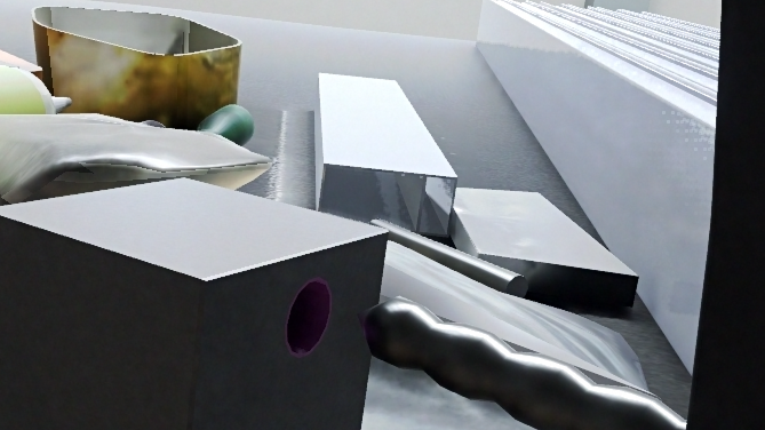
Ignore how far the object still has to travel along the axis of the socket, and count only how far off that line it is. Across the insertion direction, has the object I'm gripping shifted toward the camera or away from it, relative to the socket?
It has shifted away from the camera.

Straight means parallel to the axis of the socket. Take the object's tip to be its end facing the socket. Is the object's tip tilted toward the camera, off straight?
No.

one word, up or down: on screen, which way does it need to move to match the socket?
down

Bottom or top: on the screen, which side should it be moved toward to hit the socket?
bottom

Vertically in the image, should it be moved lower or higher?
Lower

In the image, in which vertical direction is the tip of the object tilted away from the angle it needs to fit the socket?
Up

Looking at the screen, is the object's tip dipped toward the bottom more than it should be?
No

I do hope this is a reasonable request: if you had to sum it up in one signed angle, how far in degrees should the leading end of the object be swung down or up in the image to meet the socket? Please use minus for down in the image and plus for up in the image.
-5°
